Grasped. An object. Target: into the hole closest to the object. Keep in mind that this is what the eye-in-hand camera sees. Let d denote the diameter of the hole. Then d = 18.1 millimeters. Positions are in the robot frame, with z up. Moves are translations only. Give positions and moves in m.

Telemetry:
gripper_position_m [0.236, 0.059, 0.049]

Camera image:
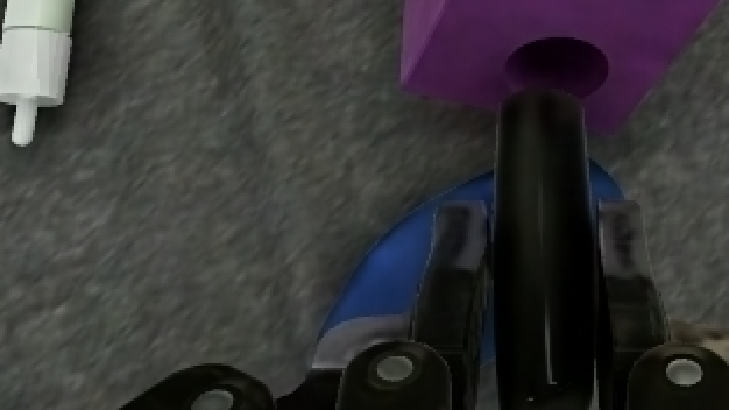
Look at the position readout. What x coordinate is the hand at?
0.236 m
